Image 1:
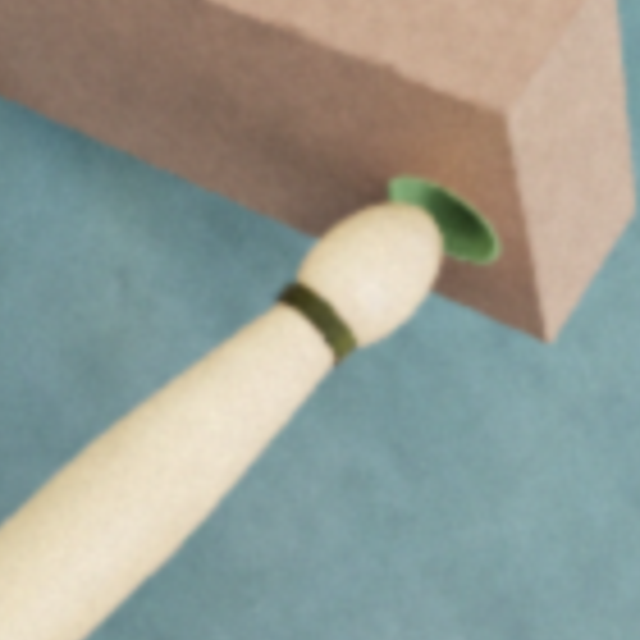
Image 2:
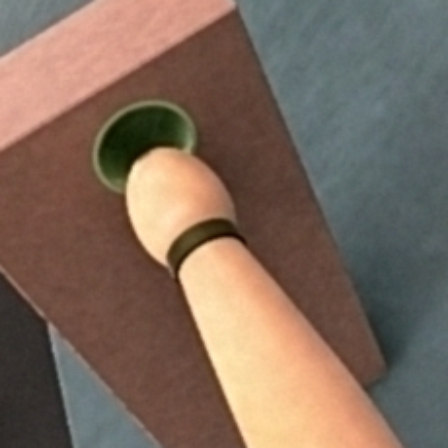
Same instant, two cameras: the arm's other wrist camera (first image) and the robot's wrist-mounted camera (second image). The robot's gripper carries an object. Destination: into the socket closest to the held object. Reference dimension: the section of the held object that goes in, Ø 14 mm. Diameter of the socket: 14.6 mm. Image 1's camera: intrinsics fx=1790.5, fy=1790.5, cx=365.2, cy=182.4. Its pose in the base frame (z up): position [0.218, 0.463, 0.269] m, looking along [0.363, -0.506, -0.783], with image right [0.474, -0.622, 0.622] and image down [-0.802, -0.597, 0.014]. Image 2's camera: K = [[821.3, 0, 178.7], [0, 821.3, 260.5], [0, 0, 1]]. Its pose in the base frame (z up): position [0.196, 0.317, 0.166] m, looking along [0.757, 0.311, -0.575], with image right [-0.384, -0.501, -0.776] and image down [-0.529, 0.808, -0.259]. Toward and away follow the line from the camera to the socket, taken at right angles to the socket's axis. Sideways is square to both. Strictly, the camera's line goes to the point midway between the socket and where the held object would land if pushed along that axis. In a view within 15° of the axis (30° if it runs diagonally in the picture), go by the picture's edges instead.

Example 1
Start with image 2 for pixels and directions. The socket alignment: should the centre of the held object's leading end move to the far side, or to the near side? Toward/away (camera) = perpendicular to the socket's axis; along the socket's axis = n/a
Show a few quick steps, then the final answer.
Image 2: leading end at (150,160), socket at (145,149)
Image 1: leading end at (428,218), socket at (443,220)
Let g be the gap along the axis, d the offset away from image 2's camera, and s the offset to the right in image 2
s ≈ -0.1 mm
In image 2 it looks 1.8 mm out along the axis: 0.59 g + 0.81 d = 1.8
In image 1 it looks 0.8 mm out along the axis: 0.91 g + 0.18 d + 0.38 s = 0.8
Solving: g = 0.6 mm, d = 1.8 mm
Final answer: near side
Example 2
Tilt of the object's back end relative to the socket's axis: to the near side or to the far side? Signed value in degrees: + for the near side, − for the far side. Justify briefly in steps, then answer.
If it were straight, the object would be seen about 37° from end-on
It's seen about 49° from end-on
Its back end leans 49 - 37 = 12° to the far side, so its leading end points to the near side
Final answer: -12
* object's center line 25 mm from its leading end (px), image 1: (281,355)
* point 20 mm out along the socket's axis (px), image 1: (355,348)
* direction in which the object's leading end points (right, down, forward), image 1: [0.70, -0.64, 0.31]
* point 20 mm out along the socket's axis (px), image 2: (192,227)
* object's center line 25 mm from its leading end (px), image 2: (225,285)
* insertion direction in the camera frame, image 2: [-0.33, -0.60, 0.72]
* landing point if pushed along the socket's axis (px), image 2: (149,158)
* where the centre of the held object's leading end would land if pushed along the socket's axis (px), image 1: (430,214)
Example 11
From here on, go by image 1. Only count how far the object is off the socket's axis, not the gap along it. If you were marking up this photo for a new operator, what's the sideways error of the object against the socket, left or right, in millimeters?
Left, 1.7 mm
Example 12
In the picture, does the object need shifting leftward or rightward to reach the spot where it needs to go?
It needs shifting rightward.
